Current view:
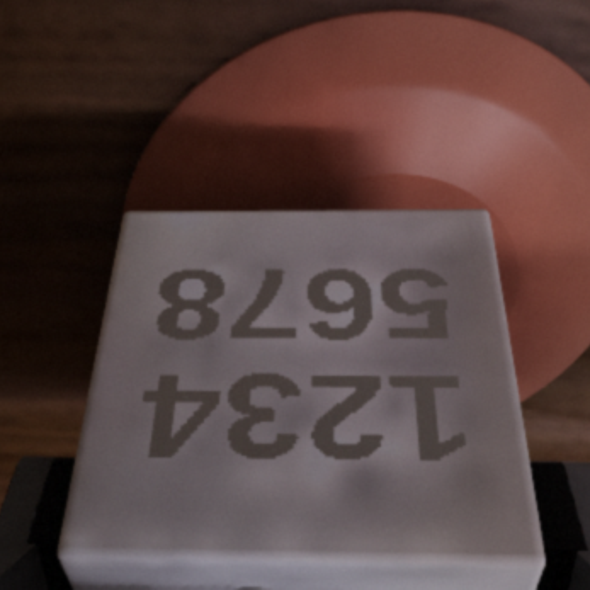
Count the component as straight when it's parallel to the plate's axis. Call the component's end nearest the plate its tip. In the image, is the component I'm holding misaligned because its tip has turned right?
Yes

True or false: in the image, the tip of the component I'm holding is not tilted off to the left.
True

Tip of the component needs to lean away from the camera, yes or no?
Yes

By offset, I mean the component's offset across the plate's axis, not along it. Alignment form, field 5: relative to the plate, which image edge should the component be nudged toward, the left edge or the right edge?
Right edge

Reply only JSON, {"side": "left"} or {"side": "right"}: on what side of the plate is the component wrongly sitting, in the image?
{"side": "left"}

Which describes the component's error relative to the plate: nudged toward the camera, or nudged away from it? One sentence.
It's nudged toward the camera.

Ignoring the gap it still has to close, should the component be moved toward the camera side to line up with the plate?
No

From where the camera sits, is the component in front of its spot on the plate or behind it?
in front
